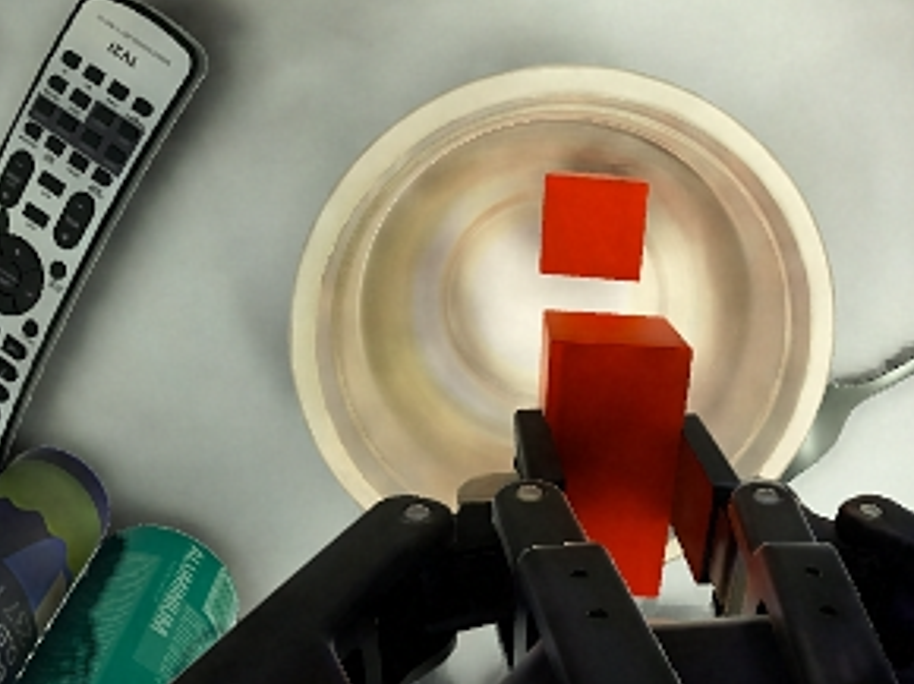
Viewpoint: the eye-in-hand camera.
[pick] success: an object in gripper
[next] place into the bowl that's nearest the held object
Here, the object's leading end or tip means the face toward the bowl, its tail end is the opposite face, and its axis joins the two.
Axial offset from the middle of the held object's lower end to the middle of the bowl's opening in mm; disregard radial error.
28 mm

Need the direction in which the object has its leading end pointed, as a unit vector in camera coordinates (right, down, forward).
[-0.03, -0.42, 0.91]

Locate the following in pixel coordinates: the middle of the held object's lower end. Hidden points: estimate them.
(595, 430)

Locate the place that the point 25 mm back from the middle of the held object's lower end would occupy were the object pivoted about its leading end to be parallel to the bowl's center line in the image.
(611, 479)

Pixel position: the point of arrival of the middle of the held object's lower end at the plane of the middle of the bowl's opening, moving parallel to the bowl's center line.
(581, 388)

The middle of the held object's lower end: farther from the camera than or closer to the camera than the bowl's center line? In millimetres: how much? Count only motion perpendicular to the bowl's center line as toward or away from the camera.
Farther, 10 mm

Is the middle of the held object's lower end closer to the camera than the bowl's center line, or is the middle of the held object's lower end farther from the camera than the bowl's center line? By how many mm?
Farther, 10 mm

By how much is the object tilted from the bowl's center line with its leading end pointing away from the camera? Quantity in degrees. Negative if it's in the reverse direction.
5

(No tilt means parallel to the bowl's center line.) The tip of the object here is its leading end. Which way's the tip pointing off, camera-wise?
Away from the camera.

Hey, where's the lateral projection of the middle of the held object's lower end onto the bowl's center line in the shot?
(584, 393)

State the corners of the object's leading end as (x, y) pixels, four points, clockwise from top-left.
(542, 309), (666, 316), (639, 538), (529, 534)

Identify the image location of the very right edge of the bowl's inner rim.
(807, 279)

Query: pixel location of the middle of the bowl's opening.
(571, 354)

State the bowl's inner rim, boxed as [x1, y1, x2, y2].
[317, 96, 811, 565]

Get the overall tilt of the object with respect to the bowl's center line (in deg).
5°
